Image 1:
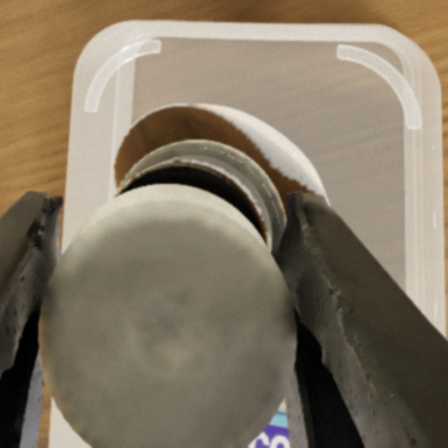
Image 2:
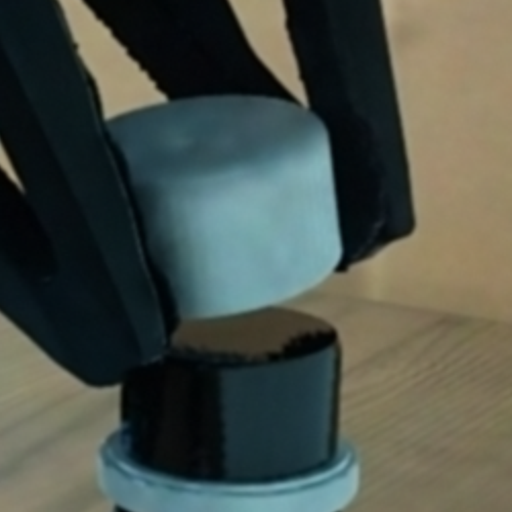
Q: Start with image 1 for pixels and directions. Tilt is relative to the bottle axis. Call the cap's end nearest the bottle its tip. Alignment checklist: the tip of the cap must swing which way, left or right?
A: right
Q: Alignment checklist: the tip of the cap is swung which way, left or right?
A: left
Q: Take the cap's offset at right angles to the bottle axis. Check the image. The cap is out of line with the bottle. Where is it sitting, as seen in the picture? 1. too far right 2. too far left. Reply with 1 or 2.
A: 2
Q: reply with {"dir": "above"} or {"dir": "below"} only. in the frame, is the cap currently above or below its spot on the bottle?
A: {"dir": "below"}
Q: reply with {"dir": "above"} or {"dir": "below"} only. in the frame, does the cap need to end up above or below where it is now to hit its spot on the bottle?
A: {"dir": "above"}
